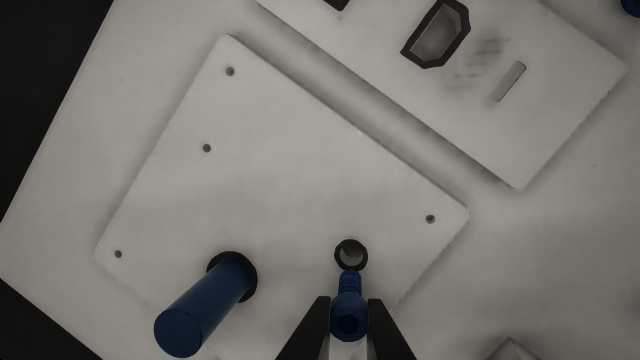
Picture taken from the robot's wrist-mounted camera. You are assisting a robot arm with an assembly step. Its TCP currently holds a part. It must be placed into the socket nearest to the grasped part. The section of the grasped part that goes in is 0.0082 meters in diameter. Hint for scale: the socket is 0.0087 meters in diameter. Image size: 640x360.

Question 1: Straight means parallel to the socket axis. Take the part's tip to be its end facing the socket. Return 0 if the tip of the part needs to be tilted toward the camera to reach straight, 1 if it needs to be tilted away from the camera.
1

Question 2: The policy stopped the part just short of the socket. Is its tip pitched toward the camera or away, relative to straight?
Its tip is pitched toward the camera.

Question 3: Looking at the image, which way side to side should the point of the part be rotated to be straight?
Right

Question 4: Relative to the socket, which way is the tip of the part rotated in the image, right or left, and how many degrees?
Left, 5 degrees

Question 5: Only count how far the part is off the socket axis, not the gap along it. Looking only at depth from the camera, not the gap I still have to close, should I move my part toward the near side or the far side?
Toward the near side.

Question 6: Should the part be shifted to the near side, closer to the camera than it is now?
Yes
